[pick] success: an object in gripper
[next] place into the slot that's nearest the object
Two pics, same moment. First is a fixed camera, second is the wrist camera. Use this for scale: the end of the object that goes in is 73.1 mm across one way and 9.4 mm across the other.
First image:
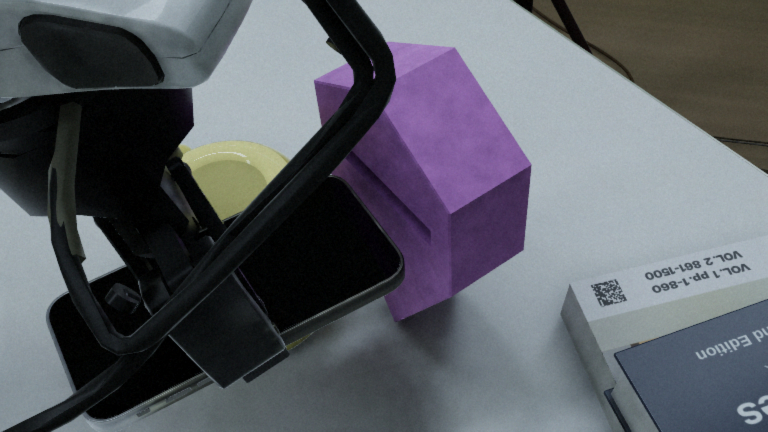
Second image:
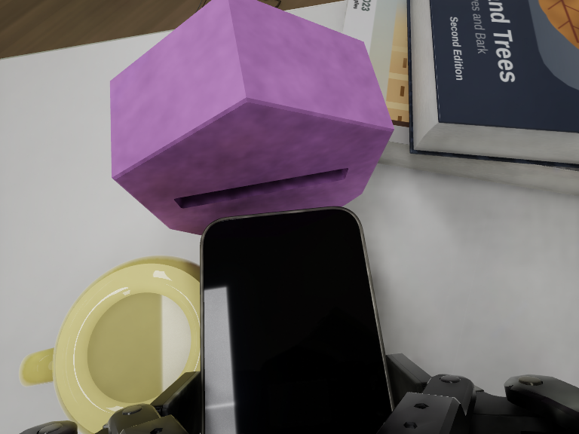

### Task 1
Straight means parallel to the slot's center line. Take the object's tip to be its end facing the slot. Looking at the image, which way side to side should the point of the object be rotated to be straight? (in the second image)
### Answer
Left
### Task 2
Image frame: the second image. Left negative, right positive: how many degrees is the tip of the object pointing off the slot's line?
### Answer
5.5°
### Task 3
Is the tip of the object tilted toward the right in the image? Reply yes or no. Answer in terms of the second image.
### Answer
yes
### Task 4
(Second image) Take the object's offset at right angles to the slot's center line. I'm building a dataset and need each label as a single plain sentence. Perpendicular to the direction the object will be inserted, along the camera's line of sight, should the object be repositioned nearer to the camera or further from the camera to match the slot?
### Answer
It should be repositioned nearer to the camera.
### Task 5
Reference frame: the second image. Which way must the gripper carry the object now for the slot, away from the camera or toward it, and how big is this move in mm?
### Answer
Toward the camera, 13.0 mm.
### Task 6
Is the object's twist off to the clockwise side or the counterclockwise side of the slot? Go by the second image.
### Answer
counterclockwise
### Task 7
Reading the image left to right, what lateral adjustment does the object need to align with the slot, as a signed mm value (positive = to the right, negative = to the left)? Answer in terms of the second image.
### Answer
-5.0 mm
